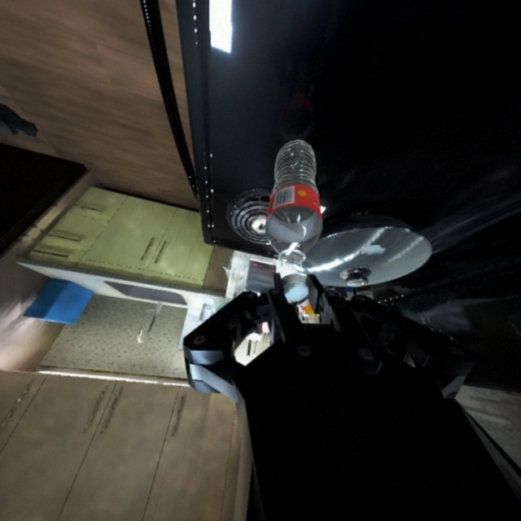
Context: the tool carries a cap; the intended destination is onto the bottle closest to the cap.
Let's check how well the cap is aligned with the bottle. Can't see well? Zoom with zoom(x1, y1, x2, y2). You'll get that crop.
zoom(230, 240, 330, 340)
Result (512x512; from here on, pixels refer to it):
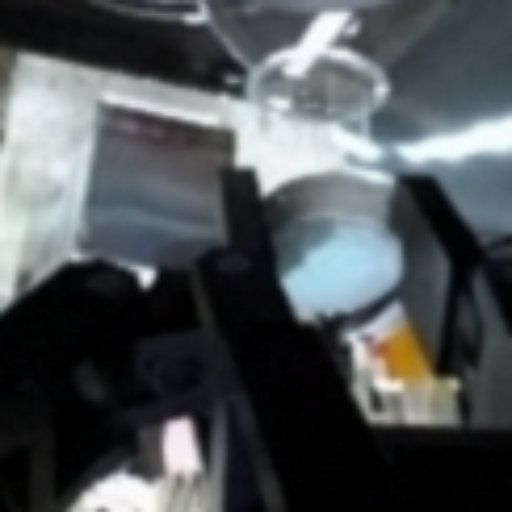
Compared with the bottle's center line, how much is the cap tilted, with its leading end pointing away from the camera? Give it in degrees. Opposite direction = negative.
20.9
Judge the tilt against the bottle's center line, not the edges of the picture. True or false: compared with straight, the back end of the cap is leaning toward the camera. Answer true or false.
true
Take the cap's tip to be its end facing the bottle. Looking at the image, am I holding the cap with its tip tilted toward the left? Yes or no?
Yes
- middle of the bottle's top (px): (313, 132)
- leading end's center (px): (322, 223)
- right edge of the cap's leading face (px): (398, 219)
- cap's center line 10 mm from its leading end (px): (330, 263)
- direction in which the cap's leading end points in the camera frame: [0.02, -0.63, 0.78]
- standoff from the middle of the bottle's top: 18.7 mm
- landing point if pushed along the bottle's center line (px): (324, 137)
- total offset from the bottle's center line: 3.0 mm
